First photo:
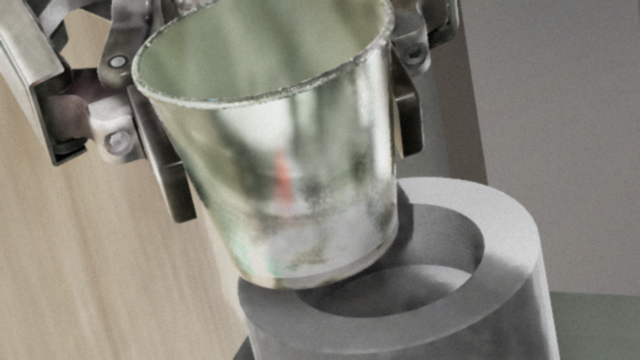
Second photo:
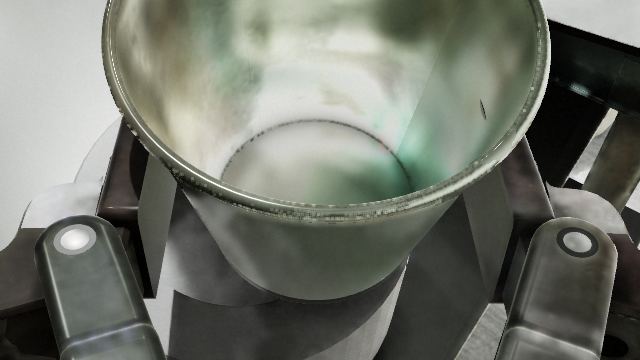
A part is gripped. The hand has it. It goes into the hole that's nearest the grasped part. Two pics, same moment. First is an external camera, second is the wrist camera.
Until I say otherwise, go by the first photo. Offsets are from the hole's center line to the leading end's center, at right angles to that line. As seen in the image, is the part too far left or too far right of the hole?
Too far left

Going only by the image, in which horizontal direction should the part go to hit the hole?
Rightward

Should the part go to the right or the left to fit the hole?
It should go to the right.

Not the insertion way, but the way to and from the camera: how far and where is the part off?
3.9 mm too far from the camera

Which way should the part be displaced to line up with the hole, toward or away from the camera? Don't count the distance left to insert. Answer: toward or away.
toward

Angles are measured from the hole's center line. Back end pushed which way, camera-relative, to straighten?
Toward the camera.

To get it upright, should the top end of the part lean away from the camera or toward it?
toward

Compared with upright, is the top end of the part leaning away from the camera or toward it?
away
